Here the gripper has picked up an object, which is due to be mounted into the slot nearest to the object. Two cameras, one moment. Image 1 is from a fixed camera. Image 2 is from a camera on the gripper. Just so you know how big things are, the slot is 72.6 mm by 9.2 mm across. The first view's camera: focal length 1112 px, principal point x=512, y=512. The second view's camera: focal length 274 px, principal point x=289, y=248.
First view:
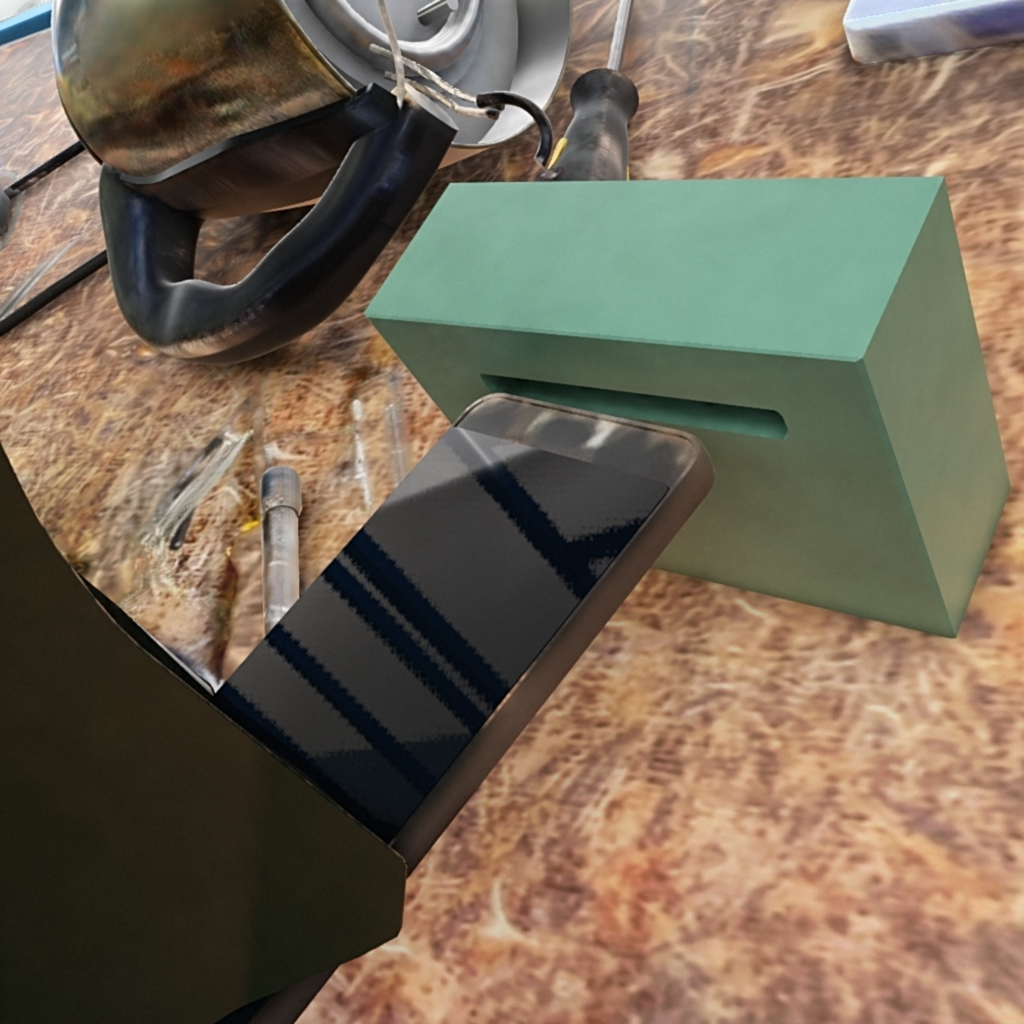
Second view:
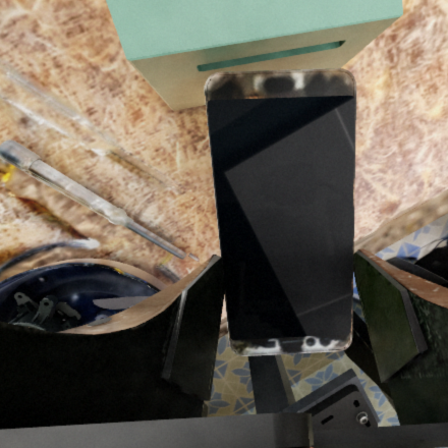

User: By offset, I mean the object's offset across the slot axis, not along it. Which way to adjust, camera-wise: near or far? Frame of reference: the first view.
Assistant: Far.
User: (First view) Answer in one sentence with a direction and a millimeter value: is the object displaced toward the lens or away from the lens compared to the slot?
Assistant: It is displaced 4.6 mm toward the lens.
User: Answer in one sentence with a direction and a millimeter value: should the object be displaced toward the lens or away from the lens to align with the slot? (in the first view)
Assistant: It should be displaced 4.6 mm away from the lens.
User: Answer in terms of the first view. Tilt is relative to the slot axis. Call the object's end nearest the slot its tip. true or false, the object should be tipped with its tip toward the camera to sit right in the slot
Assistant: false
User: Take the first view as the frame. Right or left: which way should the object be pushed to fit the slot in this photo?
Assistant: It should be pushed to the right.
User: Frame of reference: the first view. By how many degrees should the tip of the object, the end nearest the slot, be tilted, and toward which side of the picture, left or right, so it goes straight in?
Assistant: 11° to the left
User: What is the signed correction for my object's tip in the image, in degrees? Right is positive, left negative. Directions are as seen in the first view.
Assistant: -11°
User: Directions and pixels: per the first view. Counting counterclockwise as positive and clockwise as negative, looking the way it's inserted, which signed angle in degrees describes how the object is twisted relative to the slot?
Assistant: 11°
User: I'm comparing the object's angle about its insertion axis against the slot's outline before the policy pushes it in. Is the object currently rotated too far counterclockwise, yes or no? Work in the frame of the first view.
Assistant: Yes.
